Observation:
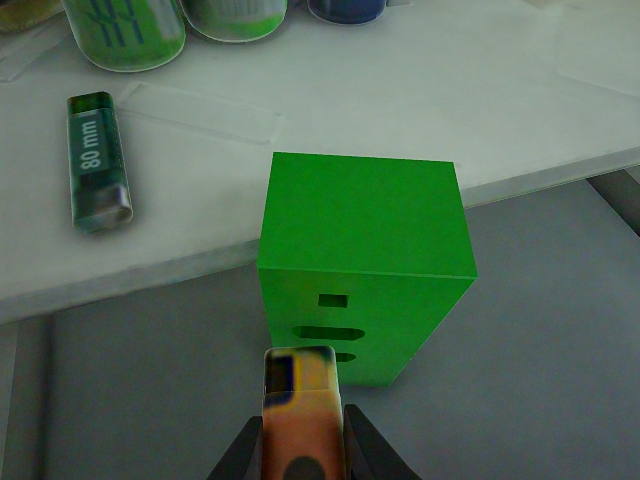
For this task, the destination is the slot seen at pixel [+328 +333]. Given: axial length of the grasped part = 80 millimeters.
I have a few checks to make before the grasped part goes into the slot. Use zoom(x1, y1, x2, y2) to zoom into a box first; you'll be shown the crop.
zoom(180, 250, 410, 480)
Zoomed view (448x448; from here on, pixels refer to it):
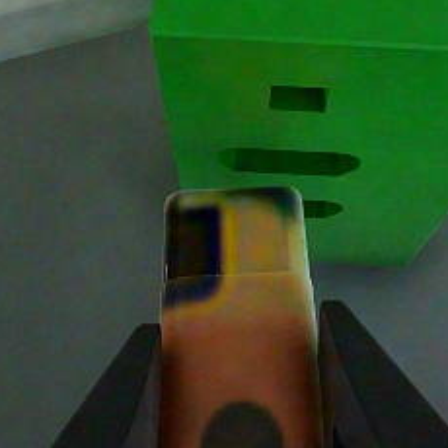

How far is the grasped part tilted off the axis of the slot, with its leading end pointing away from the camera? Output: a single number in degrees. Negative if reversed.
10

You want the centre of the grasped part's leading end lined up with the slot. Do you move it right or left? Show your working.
Leading end at (233, 198), slot at (288, 162)
Gap along the axis ≈ 7.2 mm
Pushed straight in, it lands at (236, 156)
Its miss has a component of 52.2 px left
Scale that way ≈ 5.84 px/mm
Offset = 52.2 / 5.84 = 8.9 mm
=> Right

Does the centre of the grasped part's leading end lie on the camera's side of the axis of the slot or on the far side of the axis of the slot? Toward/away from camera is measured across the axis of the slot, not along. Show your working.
Leading end at (233, 198), slot at (288, 162)
Gap along the axis ≈ 7.2 mm
Pushed straight in, it lands at (236, 156)
Its miss has a component of 3.8 px towards the camera
Scale that way ≈ 2.06 px/mm
Offset = 3.8 / 2.06 = 1.8 mm
=> Camera's side

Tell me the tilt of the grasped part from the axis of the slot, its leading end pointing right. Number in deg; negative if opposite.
-6

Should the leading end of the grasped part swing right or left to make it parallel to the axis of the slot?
Right

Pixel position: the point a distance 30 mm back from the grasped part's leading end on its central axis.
(240, 401)

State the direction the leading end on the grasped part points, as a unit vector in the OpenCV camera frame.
[-0.07, -0.72, 0.69]

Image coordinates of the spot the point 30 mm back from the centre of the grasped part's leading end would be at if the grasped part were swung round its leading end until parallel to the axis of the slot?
(219, 408)

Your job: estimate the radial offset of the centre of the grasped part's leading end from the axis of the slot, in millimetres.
9.1 mm
